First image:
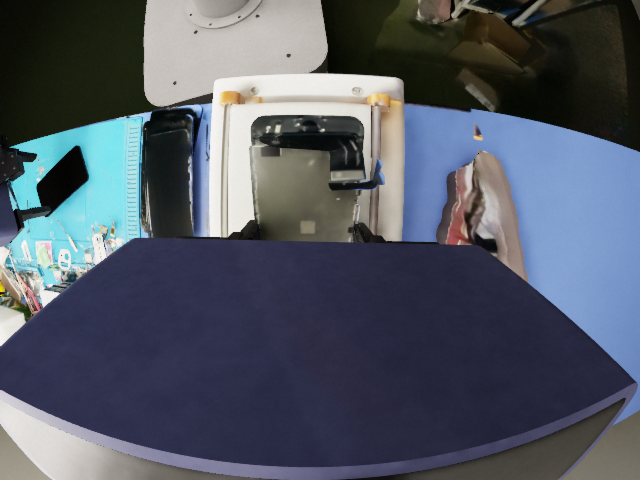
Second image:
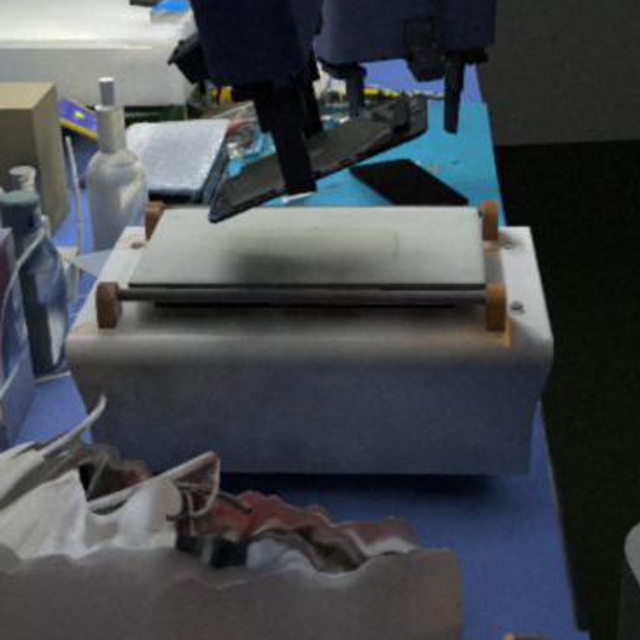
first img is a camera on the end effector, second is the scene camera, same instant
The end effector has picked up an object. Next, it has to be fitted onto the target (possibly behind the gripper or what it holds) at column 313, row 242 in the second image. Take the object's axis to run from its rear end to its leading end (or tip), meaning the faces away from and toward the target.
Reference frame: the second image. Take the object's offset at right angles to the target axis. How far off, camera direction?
11 mm too close to the camera.

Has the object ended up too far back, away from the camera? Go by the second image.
No

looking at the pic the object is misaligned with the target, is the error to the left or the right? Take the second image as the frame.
to the right

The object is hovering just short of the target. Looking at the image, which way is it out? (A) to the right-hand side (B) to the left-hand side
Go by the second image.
A

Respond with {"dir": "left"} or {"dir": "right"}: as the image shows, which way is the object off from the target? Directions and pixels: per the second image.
{"dir": "right"}

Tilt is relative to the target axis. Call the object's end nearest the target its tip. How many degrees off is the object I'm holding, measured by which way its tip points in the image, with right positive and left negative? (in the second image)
25°
